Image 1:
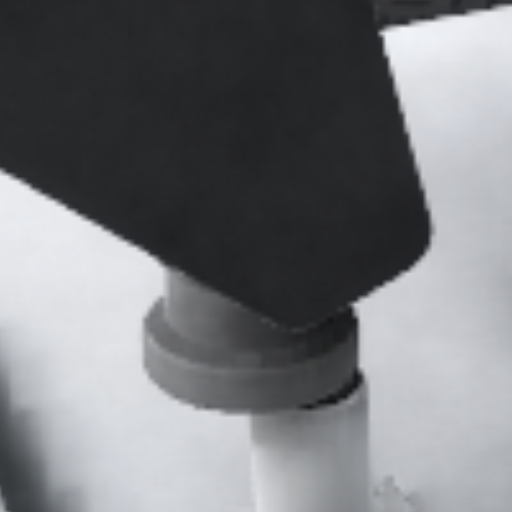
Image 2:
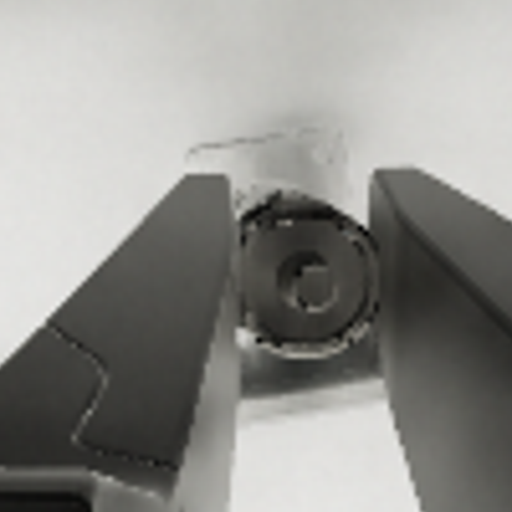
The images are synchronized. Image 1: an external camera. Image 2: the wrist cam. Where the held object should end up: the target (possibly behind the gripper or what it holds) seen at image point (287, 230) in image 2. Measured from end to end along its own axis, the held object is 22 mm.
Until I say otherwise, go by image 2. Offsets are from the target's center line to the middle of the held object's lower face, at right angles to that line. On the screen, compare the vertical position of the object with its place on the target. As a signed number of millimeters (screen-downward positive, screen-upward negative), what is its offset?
+3.6 mm
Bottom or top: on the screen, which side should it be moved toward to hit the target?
top
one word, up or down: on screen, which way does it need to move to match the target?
up
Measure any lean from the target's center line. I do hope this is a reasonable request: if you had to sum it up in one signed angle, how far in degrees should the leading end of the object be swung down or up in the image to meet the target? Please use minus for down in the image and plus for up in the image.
+3.6°
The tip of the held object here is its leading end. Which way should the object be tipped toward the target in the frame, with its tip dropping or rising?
rising
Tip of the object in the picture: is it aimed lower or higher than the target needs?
lower
